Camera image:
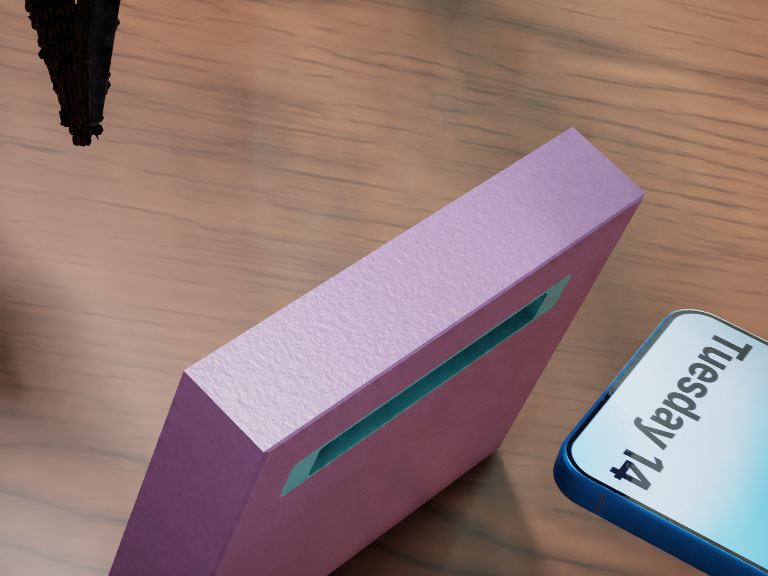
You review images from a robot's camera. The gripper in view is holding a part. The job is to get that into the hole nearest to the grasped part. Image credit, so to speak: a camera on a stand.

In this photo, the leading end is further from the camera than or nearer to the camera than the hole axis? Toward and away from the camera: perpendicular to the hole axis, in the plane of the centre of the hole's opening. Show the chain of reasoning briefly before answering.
Leading end at (612, 385), hole at (433, 380)
Gap along the axis ≈ 34.0 mm
Pushed straight in, it lands at (503, 281)
Its miss has a component of 17.6 px nearer to the camera
Scale that way ≈ 1.08 px/mm
Offset = 17.6 / 1.08 = 16.3 mm
Answer: Nearer
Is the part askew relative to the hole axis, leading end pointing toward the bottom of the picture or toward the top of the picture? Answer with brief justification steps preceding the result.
Leading end at (612, 385)
30 mm back along its center line: (735, 448)
If it were straight, that would be at (712, 479)
The difference has a component of 38.3 px toward the top of the picture
At about 4.64 px/mm, that's 38.3 / 4.64 = 8.3 mm
Its back end leans asin(8.3 / 30) = 16° that way, so its leading end points toward the bottom of the picture
Answer: Down
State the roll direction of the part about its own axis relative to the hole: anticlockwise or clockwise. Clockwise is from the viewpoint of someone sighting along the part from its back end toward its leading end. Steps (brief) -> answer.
Across its leading end, its midline runs from (607, 397) to (617, 372)
Matched to the hole, that would run from (609, 396) to (616, 373)
So it's rolled about 9° clockwise
Answer: Clockwise
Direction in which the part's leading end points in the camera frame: [-0.85, -0.44, 0.27]
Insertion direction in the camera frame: [-0.69, -0.67, 0.28]
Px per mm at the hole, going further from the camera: 1.1
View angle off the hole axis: 76°
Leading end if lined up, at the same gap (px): (537, 482)
